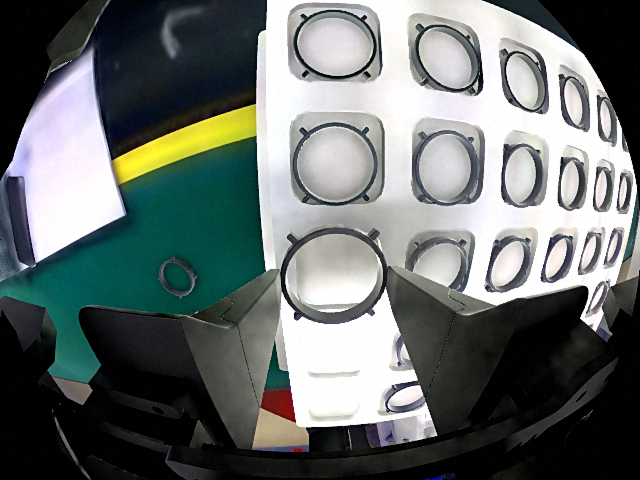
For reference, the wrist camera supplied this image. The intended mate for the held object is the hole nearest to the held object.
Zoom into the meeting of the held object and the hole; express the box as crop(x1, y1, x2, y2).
crop(250, 120, 530, 400)
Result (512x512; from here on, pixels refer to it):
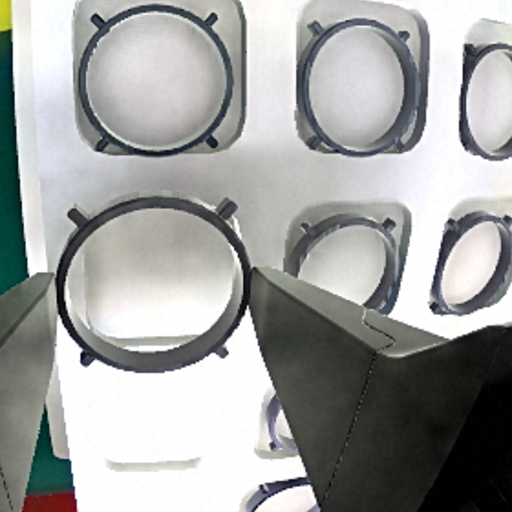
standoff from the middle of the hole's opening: 38.6 mm
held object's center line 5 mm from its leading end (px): [154, 289]
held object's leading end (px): [152, 280]
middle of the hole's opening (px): [161, 280]
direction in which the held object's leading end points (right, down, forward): [-0.05, -0.31, 0.95]
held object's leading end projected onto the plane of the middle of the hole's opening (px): [141, 227]
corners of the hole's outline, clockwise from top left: [79, 207], [243, 202], [232, 341], [87, 348]
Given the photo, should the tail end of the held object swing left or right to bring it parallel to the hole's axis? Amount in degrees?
0°
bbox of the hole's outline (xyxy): [79, 202, 243, 348]
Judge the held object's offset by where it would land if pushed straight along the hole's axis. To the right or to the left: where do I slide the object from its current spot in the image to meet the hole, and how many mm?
To the right, 2.6 mm
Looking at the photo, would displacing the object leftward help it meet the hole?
No
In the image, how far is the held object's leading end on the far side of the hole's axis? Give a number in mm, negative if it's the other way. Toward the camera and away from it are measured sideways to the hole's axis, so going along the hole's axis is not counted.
-20.0
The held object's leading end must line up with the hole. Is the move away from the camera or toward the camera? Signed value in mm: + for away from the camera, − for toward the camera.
20.0
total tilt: 1°
